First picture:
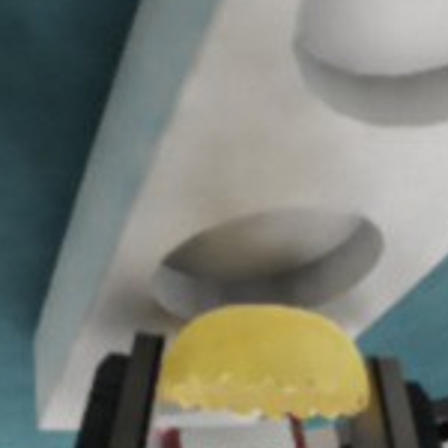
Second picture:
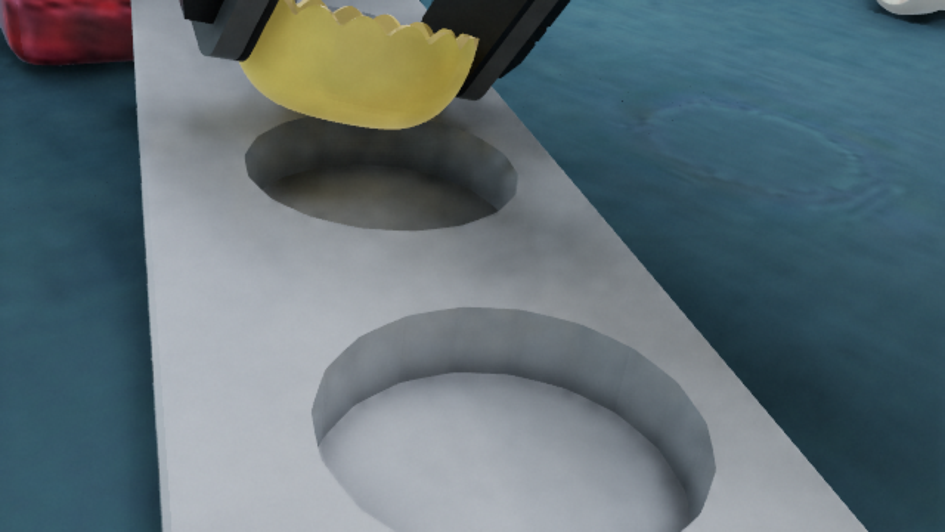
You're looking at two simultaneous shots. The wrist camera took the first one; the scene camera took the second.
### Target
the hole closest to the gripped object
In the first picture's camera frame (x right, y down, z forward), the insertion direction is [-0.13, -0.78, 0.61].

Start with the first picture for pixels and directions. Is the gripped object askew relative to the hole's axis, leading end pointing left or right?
Right
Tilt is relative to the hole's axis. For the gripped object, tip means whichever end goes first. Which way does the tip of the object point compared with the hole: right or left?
Right
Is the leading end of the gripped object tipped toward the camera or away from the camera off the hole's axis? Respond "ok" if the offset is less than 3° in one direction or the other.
Toward
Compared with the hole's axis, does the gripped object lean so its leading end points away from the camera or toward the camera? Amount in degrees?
Toward, 7°
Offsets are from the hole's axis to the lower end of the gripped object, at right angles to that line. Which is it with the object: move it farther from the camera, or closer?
Move it closer to the camera, 16.4 mm.
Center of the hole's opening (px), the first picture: (269, 272)
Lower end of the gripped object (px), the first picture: (268, 319)
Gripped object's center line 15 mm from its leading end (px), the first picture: (263, 383)
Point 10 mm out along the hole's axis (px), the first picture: (278, 315)
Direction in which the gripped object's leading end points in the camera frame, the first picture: [0.11, -0.87, 0.47]
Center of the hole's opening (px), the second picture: (383, 164)
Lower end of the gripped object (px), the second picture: (338, 114)
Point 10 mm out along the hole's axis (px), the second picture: (388, 114)
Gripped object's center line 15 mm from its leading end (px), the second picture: (353, 36)
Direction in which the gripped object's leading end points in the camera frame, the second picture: [-0.22, 0.94, 0.25]
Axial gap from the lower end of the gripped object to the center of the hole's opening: 3.5 mm
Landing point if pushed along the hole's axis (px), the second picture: (337, 131)
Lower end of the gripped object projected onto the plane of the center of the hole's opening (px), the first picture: (265, 305)
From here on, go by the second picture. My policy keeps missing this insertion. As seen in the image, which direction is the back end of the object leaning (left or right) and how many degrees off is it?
Right, 7 degrees
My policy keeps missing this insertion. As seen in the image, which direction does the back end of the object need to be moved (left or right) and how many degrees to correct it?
Left, 7 degrees
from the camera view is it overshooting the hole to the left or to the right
to the left
